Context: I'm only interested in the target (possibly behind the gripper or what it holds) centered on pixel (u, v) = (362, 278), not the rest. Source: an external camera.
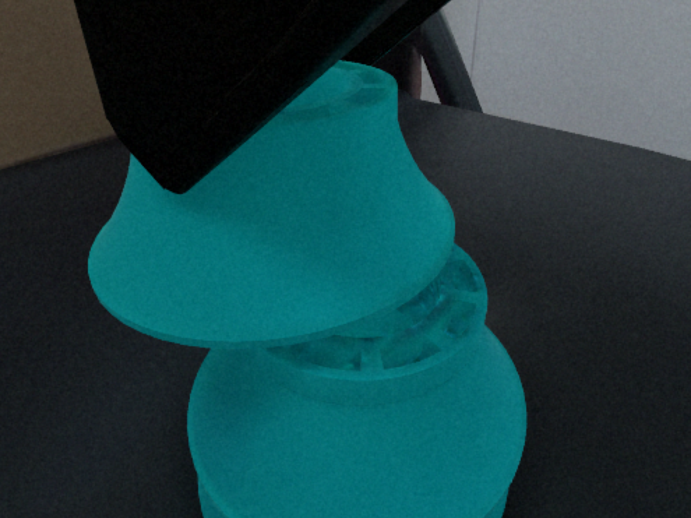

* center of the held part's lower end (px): (283, 221)
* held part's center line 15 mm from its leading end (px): (273, 146)
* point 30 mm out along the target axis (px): (366, 108)
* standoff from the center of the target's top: 0.0042 m
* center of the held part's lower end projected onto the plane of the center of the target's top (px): (284, 240)
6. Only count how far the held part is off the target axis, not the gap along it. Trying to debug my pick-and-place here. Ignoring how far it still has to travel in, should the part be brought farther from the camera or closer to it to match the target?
Closer
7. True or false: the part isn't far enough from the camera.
False
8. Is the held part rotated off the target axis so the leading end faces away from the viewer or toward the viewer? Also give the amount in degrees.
toward, 1°
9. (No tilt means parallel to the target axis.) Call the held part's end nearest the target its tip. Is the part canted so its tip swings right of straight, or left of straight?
Right
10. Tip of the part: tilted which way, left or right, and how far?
3° to the right
